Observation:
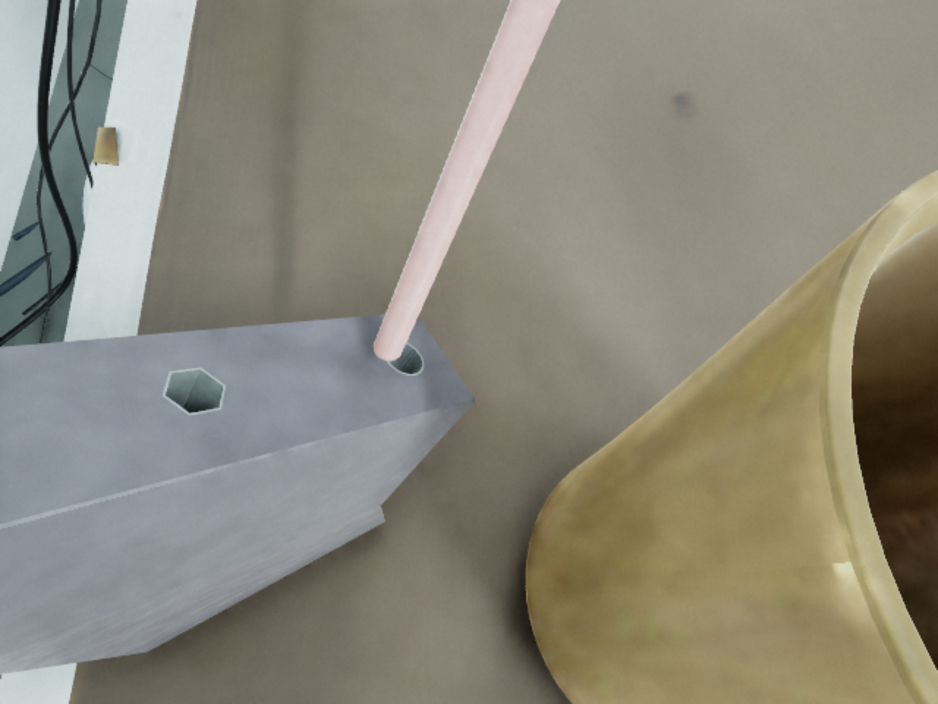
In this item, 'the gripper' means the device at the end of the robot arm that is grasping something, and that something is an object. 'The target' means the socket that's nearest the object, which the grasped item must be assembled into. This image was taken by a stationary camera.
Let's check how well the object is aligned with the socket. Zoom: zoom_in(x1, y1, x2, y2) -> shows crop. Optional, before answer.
zoom_in(250, 210, 470, 430)
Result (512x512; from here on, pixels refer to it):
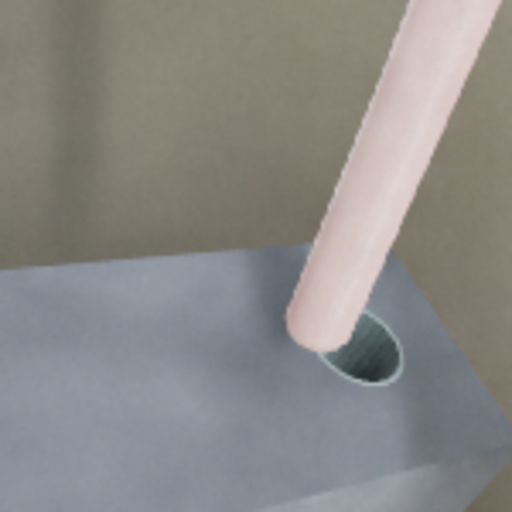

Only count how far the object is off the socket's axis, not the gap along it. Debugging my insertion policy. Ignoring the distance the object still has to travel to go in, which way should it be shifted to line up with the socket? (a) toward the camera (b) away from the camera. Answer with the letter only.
b

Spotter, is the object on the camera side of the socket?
Yes

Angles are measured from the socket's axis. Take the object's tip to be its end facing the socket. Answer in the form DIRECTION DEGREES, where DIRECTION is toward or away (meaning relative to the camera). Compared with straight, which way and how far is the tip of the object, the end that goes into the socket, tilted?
toward 3

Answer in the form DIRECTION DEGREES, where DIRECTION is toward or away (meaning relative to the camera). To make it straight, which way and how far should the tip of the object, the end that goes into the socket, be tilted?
away 3

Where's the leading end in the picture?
[312, 338]

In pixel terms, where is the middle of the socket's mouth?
[356, 343]

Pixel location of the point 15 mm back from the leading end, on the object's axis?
[379, 181]

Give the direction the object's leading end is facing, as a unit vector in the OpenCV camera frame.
[-0.39, 0.76, 0.52]

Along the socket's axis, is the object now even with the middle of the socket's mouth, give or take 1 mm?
No

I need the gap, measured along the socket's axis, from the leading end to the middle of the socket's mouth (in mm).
3.8 mm

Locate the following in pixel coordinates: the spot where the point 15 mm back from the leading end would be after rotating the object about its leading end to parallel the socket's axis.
[406, 206]

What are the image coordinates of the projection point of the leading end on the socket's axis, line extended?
[377, 313]

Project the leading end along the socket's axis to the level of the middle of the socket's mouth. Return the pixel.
[290, 369]
